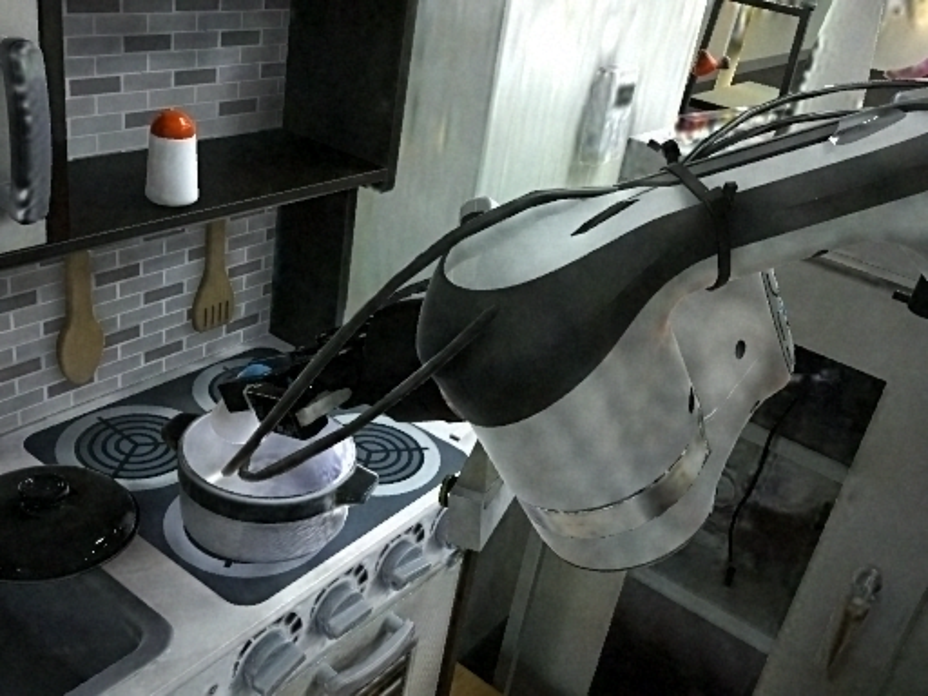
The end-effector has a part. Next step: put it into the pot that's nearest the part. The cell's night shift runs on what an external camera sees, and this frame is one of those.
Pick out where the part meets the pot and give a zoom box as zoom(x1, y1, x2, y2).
zoom(0, 220, 470, 690)
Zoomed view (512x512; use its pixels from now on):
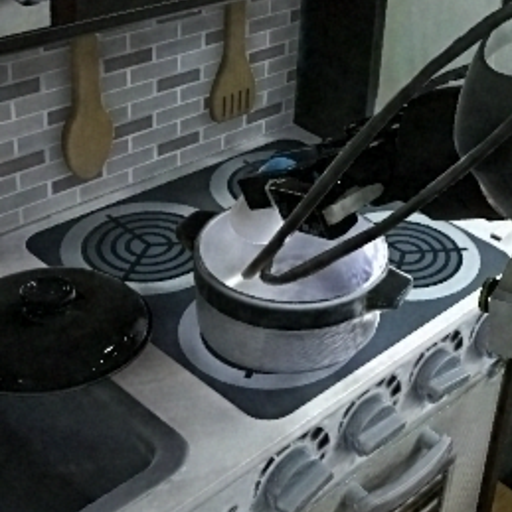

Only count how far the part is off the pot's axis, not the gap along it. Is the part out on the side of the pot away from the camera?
Yes

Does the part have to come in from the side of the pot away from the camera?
Yes

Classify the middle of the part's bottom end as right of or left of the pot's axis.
left

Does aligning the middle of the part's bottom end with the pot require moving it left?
no

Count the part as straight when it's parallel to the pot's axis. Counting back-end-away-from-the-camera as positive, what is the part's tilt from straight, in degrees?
-17 degrees

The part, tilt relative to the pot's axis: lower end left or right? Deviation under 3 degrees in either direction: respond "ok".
left

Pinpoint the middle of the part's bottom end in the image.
[253, 224]

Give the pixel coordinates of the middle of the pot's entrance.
[294, 245]

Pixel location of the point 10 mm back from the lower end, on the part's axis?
[259, 215]

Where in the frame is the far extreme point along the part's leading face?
[257, 205]

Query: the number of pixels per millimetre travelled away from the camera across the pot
0.9

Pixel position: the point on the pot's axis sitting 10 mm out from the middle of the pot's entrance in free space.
[294, 233]

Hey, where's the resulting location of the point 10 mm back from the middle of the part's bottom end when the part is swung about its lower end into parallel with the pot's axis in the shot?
[253, 211]

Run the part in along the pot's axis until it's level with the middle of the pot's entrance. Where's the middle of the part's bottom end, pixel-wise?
[252, 235]
